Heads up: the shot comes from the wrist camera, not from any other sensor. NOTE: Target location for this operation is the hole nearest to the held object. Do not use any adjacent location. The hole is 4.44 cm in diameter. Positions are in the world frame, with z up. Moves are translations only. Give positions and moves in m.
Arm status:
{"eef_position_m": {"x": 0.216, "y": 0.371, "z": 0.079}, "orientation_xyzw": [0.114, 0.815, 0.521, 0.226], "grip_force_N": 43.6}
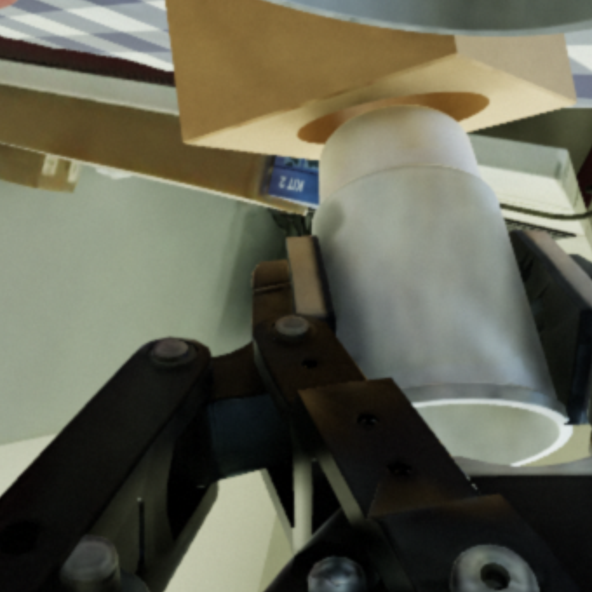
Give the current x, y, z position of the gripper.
{"x": 0.216, "y": 0.371, "z": 0.079}
